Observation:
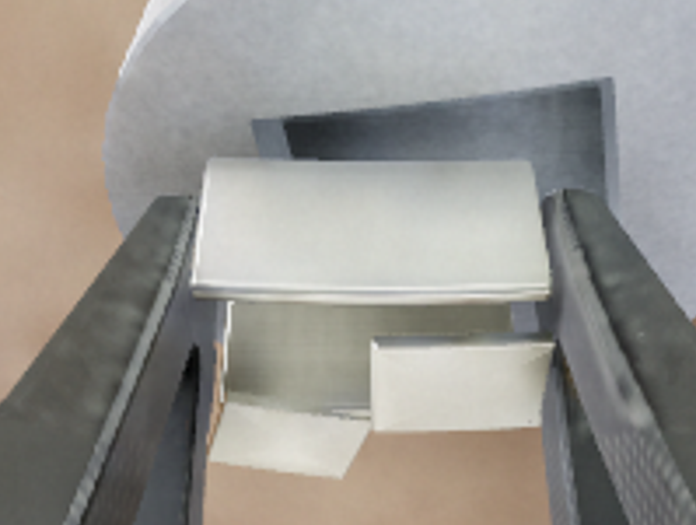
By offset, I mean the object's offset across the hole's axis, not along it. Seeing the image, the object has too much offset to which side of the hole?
The left
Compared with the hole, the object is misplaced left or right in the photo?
Left
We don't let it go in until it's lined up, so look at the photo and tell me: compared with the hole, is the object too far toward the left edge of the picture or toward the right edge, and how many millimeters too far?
Toward the left edge, 8.8 mm
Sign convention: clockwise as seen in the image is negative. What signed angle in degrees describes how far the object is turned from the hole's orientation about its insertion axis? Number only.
-10.2
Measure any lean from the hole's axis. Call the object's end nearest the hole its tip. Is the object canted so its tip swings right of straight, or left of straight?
Left
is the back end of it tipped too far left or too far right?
right
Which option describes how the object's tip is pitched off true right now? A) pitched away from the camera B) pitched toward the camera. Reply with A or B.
B
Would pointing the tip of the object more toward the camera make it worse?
Yes
